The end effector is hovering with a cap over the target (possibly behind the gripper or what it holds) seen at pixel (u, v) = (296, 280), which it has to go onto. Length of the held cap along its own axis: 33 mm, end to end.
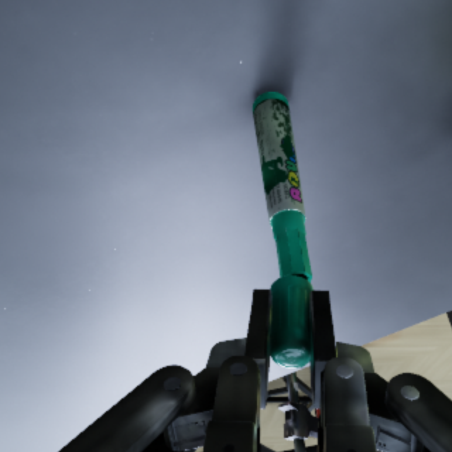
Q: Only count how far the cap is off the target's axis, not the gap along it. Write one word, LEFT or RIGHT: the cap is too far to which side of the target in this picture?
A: LEFT

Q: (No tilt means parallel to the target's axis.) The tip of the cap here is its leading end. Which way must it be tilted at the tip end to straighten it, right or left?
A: left

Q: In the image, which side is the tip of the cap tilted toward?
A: Right

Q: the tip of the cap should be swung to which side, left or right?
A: left

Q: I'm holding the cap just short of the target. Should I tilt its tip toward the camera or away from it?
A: Toward the camera.
